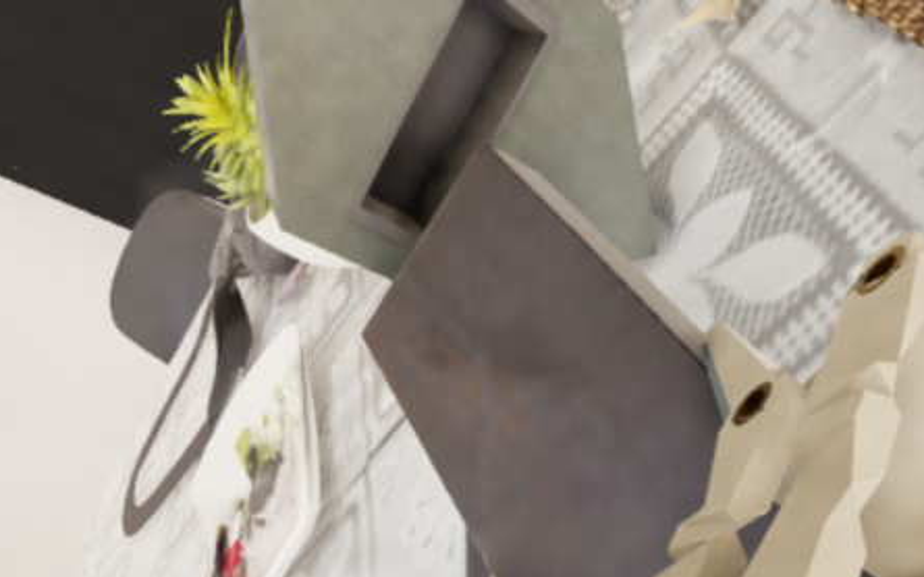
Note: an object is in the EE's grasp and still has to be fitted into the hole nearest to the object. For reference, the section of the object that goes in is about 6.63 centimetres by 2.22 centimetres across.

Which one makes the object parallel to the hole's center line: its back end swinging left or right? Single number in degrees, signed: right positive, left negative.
-6
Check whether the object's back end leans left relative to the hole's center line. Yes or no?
No
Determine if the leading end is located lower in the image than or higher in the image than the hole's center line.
Lower
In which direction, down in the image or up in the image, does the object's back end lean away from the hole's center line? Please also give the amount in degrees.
15° down
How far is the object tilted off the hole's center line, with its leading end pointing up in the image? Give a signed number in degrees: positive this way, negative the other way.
+15
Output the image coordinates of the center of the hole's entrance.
(453,121)
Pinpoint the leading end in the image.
(446,254)
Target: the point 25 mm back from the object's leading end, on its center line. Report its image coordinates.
(484,307)
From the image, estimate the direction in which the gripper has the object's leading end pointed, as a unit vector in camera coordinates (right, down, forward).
[-0.49, -0.68, 0.54]
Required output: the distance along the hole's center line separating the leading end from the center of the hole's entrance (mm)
27.4
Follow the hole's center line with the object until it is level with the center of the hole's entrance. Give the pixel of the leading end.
(421,225)
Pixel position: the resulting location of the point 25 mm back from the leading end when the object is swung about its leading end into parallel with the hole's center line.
(474,288)
